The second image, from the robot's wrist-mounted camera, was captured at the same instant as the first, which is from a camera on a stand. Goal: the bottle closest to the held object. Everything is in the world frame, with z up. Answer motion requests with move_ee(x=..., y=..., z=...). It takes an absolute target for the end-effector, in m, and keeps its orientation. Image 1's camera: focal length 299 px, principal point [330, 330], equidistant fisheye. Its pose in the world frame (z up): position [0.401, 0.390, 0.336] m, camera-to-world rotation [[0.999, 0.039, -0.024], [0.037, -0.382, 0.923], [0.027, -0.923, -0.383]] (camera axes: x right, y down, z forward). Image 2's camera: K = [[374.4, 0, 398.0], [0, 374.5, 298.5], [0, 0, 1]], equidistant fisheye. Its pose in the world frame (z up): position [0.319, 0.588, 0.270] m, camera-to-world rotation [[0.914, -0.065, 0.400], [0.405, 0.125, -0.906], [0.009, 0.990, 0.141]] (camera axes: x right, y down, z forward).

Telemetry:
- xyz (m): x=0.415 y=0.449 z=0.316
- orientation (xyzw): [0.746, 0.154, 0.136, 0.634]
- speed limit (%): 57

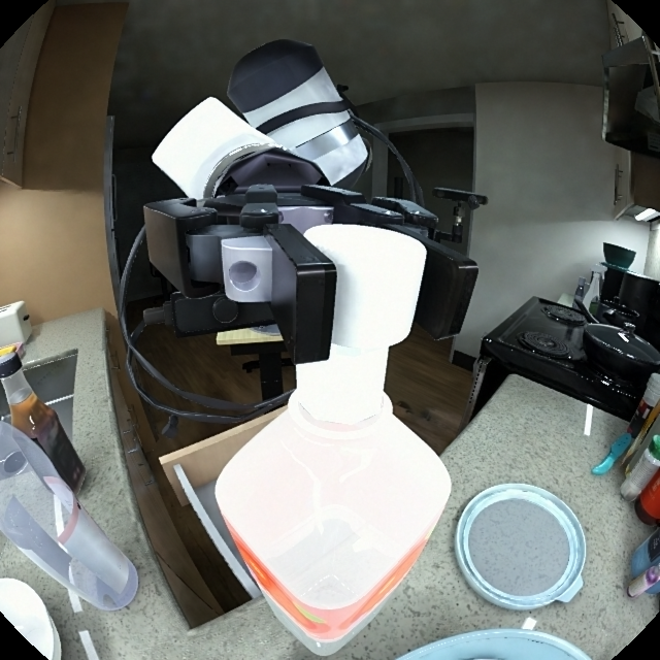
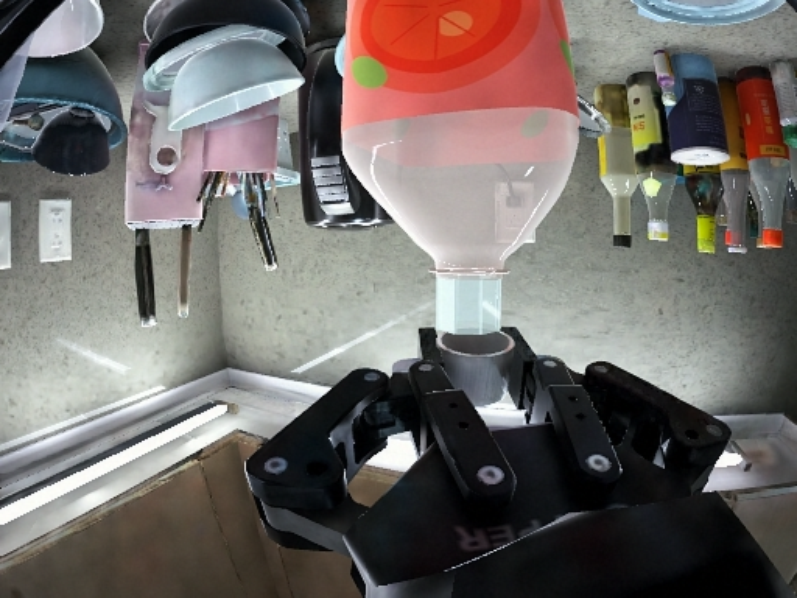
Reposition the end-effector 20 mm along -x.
move_ee(x=0.395, y=0.449, z=0.316)
